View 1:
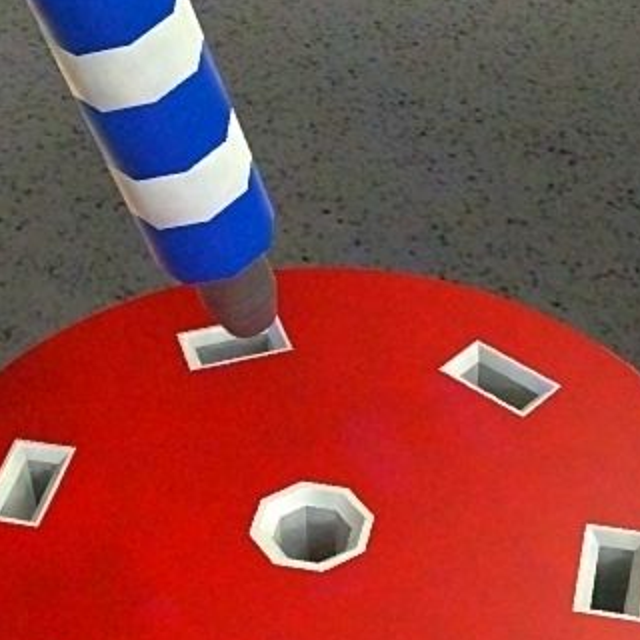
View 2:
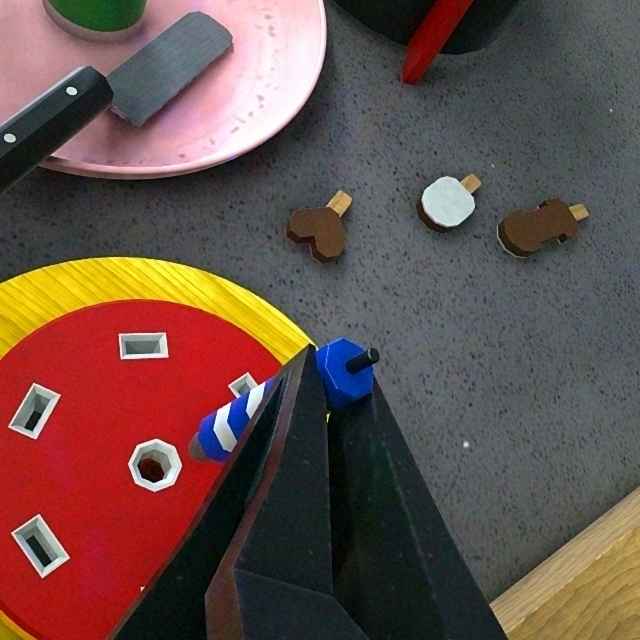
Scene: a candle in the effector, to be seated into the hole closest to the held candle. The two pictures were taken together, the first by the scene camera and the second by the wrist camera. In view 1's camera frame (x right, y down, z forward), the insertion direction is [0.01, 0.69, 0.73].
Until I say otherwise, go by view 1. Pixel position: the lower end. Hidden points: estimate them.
[251, 319]
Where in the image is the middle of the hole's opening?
[311, 525]
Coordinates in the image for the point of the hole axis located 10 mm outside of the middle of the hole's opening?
[309, 465]
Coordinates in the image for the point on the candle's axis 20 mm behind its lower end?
[187, 175]
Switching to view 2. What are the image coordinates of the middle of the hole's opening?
[155, 464]
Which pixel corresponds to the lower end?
[197, 450]
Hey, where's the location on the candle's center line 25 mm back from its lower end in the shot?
[251, 421]
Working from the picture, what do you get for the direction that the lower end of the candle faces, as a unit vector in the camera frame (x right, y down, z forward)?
[-0.60, 0.39, 0.70]
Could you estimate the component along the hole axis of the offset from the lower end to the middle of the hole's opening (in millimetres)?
29 mm
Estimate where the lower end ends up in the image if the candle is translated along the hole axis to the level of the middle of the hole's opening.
[173, 476]
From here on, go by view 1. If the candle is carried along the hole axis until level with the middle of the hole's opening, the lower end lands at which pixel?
[264, 512]
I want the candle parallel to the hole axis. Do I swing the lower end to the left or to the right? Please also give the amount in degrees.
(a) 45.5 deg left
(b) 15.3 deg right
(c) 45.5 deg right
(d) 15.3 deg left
d
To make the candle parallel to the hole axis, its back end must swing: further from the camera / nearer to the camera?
further
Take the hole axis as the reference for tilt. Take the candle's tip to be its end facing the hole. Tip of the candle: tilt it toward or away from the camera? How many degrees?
Toward, 4.3°
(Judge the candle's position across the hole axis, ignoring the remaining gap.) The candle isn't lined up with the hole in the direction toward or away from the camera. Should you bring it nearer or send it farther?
Nearer
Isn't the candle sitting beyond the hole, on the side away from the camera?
Yes
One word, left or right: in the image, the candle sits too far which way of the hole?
left
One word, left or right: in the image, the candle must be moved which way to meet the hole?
right
